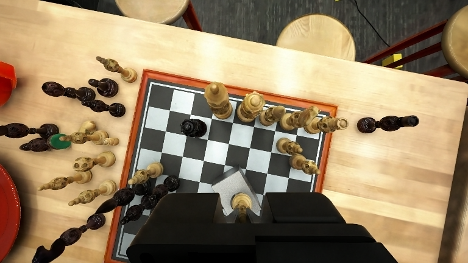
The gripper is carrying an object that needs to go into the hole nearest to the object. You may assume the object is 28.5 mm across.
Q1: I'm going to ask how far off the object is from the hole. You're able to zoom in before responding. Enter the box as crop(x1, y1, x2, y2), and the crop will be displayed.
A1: crop(180, 143, 300, 263)
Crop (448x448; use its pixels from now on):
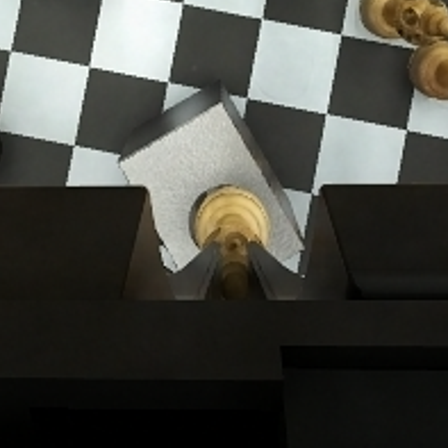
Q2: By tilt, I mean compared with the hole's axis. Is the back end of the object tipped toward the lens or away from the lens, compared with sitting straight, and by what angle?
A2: Toward the lens, 13°
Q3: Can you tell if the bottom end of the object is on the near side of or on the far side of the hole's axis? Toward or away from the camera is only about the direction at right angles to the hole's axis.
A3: near side
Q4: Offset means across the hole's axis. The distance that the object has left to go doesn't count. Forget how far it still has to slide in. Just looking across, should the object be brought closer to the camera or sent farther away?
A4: farther away
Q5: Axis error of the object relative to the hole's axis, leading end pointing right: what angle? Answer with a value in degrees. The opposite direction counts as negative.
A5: 1
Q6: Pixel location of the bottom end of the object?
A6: (231,227)
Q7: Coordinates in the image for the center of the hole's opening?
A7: (225,223)
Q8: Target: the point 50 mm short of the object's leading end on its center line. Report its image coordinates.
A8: (233,269)
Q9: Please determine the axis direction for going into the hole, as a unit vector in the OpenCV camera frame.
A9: [0.02, 0.02, 1.00]
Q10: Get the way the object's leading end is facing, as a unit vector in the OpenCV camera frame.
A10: [0.04, 0.25, 0.97]
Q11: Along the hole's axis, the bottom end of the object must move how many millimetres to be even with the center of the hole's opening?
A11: 11.9 mm
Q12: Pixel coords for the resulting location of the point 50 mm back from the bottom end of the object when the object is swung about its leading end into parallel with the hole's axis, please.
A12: (238,311)
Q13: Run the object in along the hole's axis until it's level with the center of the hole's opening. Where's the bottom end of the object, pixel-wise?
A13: (230,212)
